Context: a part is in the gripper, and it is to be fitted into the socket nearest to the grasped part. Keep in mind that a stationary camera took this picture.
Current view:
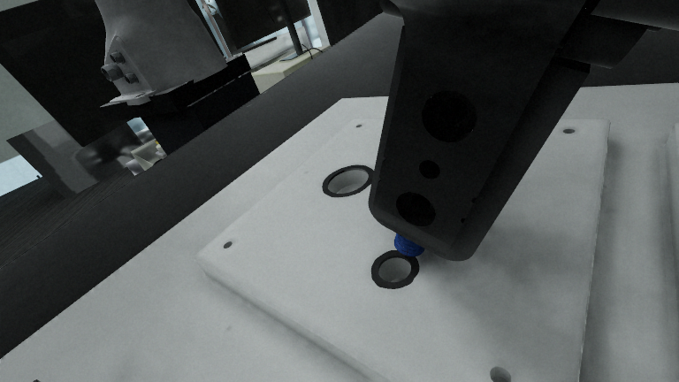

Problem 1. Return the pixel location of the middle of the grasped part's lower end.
(409, 245)

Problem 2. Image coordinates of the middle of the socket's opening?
(394, 268)

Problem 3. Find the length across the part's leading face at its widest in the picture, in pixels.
32

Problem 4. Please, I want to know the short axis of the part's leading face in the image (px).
23

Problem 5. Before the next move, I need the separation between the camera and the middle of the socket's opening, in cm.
8.4 cm

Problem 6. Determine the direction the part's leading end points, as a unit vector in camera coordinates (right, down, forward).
[-0.08, 0.75, 0.66]

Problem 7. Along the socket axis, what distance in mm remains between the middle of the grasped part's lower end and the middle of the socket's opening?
3.5 mm

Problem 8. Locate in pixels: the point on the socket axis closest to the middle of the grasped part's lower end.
(391, 259)

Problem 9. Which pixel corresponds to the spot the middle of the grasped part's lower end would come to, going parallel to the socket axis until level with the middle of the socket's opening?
(411, 253)

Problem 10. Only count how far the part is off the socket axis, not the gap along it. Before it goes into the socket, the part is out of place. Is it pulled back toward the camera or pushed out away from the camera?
Pushed out

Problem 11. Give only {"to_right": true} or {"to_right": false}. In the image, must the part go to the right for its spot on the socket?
{"to_right": false}

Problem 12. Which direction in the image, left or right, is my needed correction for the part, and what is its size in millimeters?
Left, 5.3 mm

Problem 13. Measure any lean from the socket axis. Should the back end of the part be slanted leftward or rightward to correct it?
It should be slanted leftward.

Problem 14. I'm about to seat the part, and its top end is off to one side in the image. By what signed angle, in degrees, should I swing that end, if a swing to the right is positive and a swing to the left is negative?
-21°

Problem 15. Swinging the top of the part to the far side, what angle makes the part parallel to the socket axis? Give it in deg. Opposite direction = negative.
7
